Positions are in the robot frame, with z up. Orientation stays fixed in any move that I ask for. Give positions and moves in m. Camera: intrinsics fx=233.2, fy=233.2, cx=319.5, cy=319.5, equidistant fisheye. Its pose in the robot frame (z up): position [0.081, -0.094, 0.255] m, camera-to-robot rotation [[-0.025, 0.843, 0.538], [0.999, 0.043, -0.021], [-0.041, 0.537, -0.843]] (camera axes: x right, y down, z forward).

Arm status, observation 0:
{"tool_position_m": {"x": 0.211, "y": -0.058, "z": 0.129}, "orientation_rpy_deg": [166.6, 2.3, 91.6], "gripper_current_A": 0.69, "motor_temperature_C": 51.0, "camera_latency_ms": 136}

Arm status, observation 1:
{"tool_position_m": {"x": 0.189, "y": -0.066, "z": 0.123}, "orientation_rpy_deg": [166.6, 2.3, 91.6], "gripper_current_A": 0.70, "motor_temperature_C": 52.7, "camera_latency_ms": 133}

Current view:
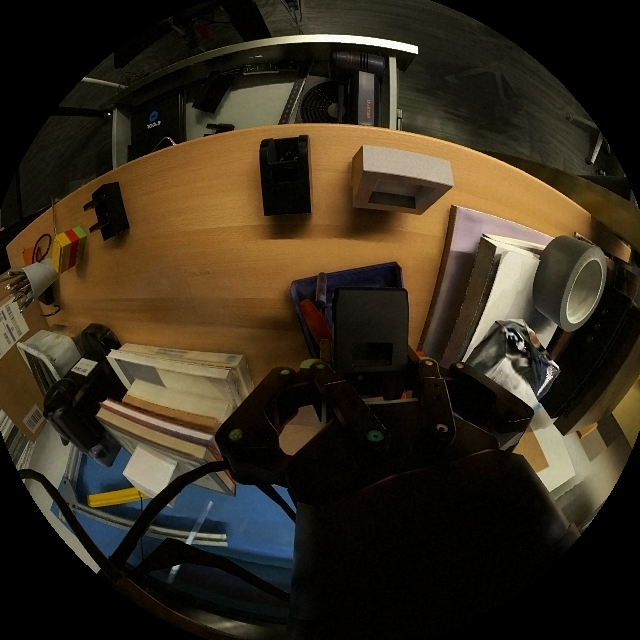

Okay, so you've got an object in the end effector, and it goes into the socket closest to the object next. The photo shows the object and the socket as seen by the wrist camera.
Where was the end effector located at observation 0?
{"x": 0.211, "y": -0.058, "z": 0.129}
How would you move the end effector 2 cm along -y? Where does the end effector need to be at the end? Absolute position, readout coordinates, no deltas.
{"x": 0.189, "y": -0.086, "z": 0.123}
